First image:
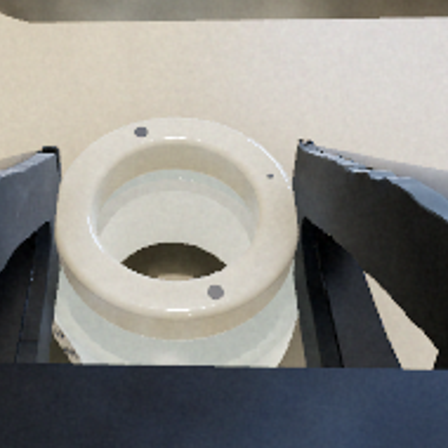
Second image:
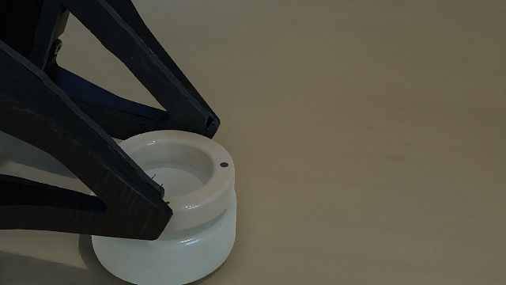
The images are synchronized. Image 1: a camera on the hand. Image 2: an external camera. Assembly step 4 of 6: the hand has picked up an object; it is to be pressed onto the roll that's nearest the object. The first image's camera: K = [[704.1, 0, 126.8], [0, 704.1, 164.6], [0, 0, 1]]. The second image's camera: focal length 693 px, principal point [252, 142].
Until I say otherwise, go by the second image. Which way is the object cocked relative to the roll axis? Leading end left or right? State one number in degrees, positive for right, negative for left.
-0.4

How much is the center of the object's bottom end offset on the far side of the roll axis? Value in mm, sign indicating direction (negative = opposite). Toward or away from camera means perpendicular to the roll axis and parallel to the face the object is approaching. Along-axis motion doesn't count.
-1
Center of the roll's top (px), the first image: [174, 252]
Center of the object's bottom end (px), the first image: [174, 233]
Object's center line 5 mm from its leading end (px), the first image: [174, 216]
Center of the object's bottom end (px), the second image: [168, 188]
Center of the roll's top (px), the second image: [162, 194]
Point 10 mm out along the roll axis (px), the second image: [161, 168]
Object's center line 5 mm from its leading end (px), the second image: [167, 175]
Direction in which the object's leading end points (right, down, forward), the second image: [-0.05, 0.82, 0.57]
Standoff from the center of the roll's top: 3 mm
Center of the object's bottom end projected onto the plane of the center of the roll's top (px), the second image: [168, 195]
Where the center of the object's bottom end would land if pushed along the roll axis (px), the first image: [174, 243]
